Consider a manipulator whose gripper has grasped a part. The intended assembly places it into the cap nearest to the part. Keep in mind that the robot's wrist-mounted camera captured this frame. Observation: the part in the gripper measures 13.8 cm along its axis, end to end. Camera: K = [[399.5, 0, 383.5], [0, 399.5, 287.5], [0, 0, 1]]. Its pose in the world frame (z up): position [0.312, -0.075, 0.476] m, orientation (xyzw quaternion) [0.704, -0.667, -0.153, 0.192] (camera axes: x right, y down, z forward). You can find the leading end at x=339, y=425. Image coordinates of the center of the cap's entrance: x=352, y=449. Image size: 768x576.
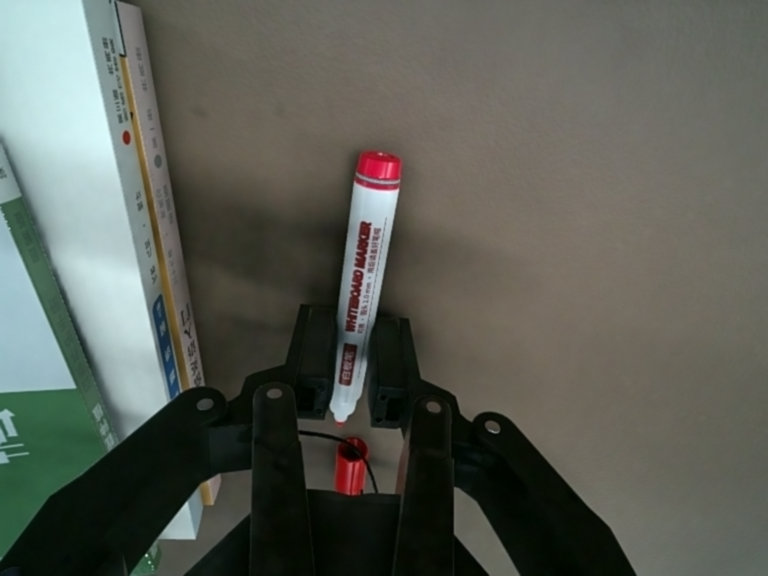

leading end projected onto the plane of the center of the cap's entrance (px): x=338, y=444
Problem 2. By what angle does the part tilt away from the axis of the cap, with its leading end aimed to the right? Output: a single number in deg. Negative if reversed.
-4
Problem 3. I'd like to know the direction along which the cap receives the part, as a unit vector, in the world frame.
[-1.00, 0.04, 0.00]
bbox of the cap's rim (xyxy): [339, 438, 365, 460]
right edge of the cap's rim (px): x=365, y=449
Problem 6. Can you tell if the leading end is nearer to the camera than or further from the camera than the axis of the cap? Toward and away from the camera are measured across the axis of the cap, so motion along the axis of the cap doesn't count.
further
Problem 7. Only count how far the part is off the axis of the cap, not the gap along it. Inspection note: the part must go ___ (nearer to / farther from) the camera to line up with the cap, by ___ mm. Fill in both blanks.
Nearer to, 2.3 mm
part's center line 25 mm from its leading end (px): x=344, y=389
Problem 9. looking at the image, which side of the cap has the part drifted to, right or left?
left
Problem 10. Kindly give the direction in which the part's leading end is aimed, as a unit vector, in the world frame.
[-0.99, 0.10, -0.03]
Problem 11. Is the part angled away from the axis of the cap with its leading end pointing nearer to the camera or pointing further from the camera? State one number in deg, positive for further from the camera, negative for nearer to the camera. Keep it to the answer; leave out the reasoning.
2
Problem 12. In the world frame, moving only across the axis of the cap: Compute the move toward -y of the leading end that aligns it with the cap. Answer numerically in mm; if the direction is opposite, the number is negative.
7.9
